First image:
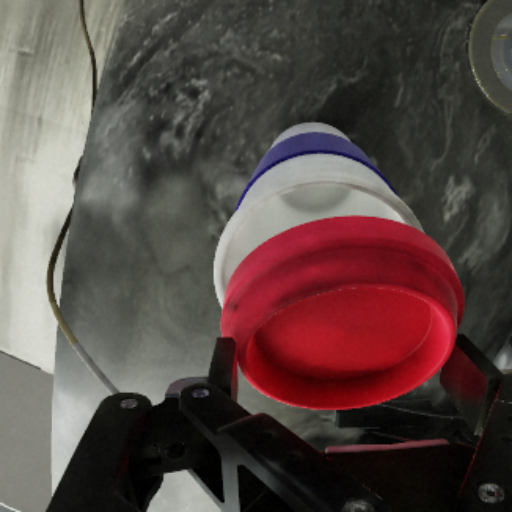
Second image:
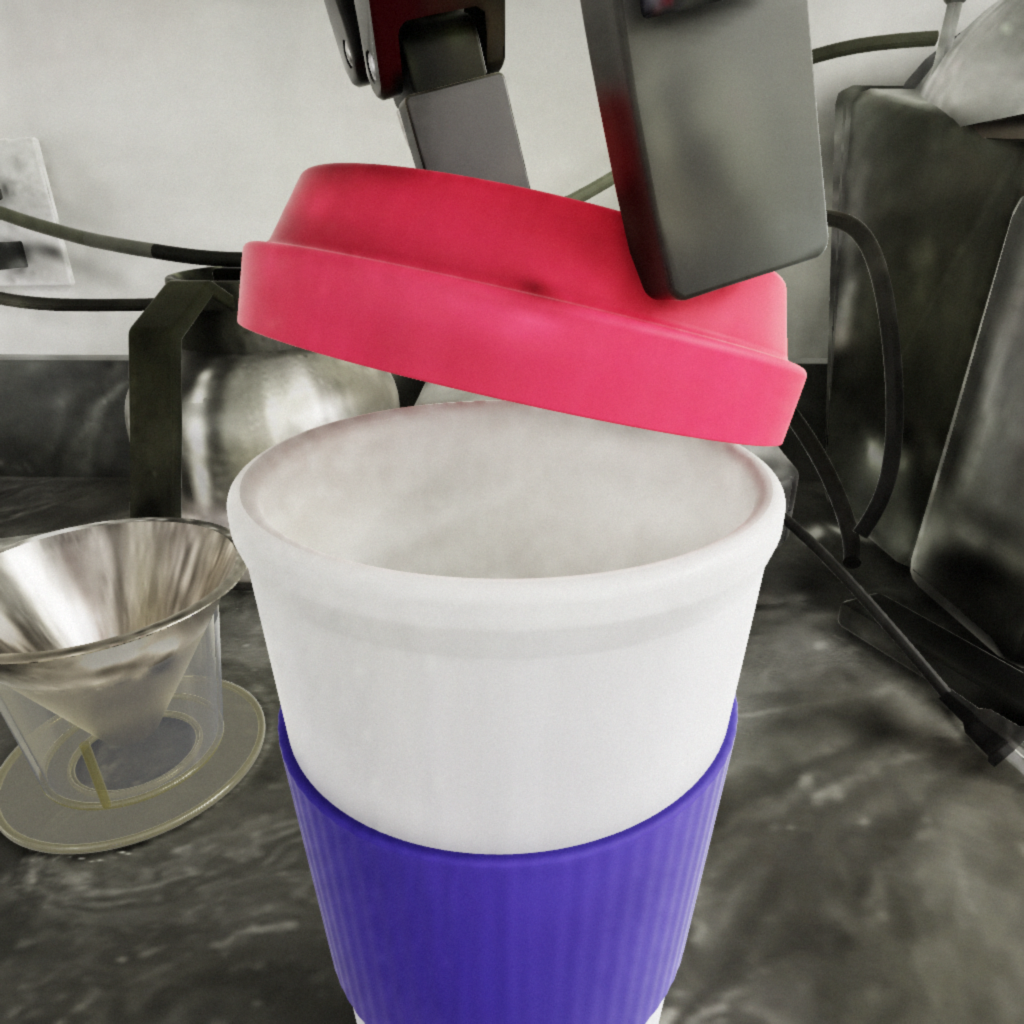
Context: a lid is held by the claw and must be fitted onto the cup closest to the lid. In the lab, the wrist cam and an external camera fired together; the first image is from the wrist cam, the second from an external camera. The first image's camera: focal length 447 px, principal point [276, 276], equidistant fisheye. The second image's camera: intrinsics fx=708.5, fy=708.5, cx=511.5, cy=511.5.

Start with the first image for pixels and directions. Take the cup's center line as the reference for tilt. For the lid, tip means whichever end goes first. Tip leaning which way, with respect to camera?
Toward the camera.
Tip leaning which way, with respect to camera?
Toward the camera.
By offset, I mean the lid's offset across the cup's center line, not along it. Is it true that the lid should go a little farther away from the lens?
No
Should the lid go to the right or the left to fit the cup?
It should go to the left.
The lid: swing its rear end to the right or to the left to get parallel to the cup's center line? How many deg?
left, 1°
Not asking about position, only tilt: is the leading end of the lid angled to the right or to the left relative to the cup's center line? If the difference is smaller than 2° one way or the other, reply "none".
none
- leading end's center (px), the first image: [341, 309]
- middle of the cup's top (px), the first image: [324, 282]
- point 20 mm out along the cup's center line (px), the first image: [326, 311]
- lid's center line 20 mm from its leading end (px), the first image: [348, 351]
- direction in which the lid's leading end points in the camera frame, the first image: [-0.02, -0.71, 0.71]
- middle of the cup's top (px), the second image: [506, 461]
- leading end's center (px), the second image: [514, 378]
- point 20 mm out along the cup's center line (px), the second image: [506, 341]
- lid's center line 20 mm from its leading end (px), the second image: [540, 258]
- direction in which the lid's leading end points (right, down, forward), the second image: [-0.22, 0.95, 0.24]
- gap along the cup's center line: 12.6 mm
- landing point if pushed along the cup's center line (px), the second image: [514, 448]
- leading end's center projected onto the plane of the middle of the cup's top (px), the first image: [339, 291]
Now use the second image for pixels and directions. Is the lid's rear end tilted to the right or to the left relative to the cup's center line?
right
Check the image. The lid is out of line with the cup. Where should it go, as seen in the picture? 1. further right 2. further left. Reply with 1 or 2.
2
